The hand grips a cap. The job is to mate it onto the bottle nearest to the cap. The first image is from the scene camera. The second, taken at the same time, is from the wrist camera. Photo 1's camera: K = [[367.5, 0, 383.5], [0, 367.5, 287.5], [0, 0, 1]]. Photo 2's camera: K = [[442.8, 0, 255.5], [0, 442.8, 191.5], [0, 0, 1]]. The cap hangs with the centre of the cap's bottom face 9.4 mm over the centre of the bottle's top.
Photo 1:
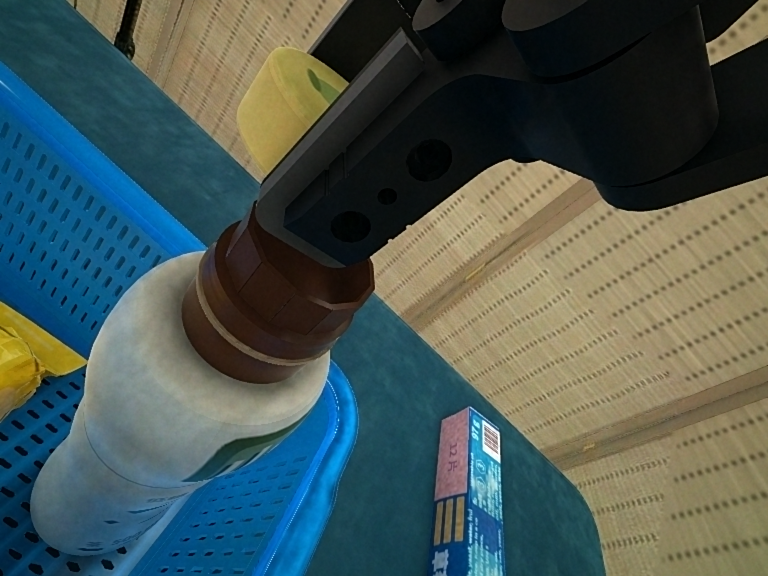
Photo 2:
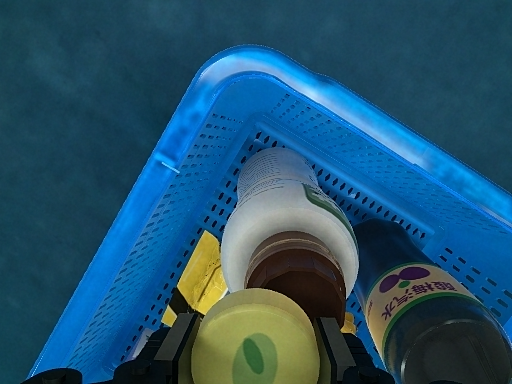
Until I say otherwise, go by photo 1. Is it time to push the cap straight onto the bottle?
Not yet. Swing the cap's rear end 2.7 degrees left and 2.4 degrees towards the camera, pivoting on its leading end. Shift the cap 12 mm right and 11 mm towards the camera. Then guide it straight on.

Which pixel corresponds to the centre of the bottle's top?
(318, 248)

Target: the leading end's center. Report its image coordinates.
(315, 168)

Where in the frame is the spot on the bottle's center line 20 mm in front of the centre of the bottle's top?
(371, 188)

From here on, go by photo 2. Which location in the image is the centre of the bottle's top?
(298, 311)

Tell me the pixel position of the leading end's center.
(256, 342)

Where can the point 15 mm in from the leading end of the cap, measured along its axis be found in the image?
(254, 367)

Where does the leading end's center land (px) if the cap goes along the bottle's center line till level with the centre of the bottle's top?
(256, 328)

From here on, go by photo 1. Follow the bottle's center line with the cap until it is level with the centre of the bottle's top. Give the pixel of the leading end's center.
(295, 195)
